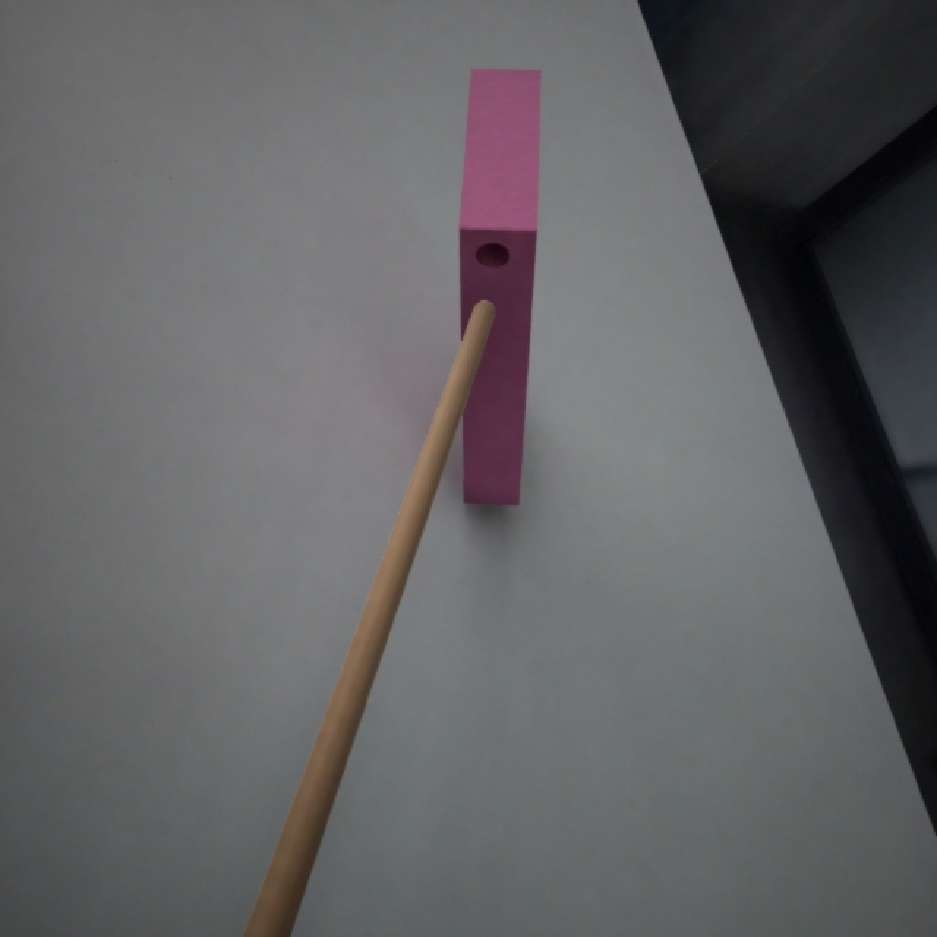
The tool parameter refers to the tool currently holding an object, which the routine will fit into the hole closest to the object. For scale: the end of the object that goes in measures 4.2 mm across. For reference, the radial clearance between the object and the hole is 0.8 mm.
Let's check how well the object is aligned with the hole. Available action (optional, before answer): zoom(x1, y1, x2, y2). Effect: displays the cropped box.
zoom(370, 230, 620, 480)
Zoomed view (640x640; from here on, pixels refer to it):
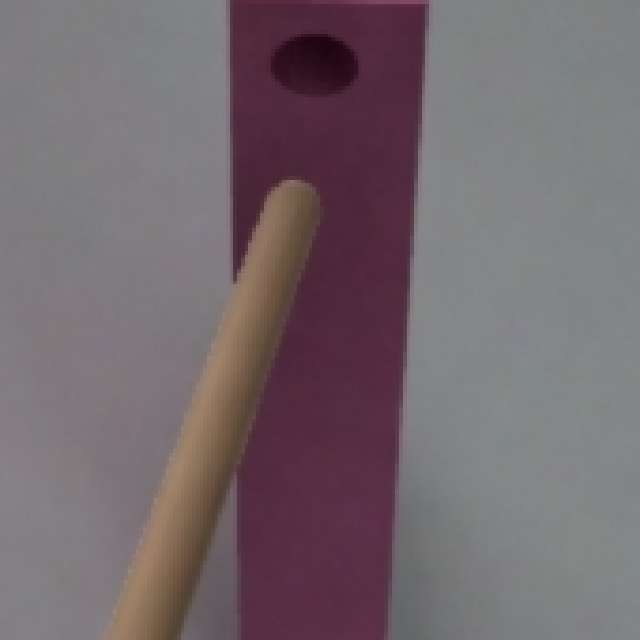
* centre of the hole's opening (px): [314, 65]
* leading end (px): [300, 188]
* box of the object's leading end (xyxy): [274, 169, 327, 206]
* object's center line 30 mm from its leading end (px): [173, 550]
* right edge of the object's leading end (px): [327, 194]
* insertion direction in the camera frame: [0.05, -0.84, 0.55]
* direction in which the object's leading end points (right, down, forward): [0.27, -0.84, 0.48]
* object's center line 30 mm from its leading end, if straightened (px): [280, 550]
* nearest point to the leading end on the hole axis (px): [310, 138]
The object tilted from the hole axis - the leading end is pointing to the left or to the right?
right
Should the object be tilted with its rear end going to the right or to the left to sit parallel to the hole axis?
right
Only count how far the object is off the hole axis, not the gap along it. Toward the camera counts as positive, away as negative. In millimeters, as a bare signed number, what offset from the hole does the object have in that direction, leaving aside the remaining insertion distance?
-5.0
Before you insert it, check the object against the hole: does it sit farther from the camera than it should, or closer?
Farther
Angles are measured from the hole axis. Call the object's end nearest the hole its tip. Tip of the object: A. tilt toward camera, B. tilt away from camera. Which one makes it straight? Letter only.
B
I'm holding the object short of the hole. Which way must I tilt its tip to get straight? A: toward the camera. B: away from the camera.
B
